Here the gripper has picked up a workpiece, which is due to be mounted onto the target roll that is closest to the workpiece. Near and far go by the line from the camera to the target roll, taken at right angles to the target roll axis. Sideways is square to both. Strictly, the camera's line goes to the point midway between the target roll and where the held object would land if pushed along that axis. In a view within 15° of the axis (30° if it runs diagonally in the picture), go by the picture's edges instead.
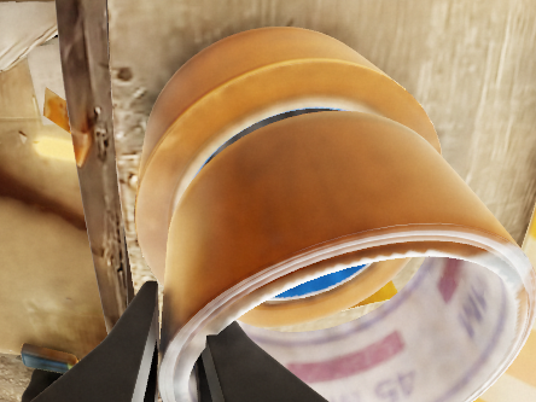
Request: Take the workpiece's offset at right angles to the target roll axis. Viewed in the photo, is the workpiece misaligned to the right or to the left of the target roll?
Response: Right

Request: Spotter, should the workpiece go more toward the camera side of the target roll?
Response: No

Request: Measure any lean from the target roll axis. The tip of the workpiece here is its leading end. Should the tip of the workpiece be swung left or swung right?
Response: It should be swung left.

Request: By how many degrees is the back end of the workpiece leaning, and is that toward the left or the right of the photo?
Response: 5°, toward the left.

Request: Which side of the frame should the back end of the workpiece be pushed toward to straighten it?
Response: Right
